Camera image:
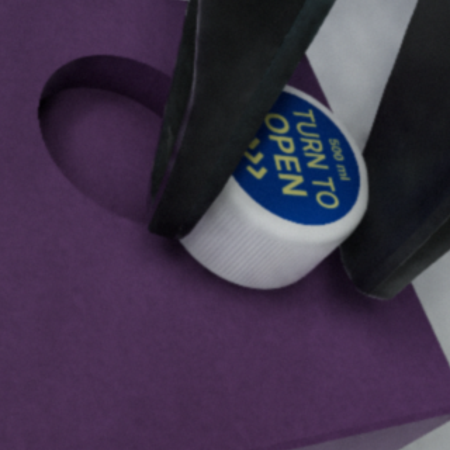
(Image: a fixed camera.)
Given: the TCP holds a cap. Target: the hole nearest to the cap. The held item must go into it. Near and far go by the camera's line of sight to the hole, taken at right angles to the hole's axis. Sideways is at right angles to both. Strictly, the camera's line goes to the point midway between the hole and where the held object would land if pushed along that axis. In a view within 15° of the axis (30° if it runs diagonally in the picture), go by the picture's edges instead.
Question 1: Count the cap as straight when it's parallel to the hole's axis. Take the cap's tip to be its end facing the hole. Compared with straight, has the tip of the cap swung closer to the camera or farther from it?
farther
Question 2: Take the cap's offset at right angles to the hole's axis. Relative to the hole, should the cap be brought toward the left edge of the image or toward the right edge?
It should be brought toward the left edge.
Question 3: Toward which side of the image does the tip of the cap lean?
Right
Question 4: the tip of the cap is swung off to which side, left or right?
right
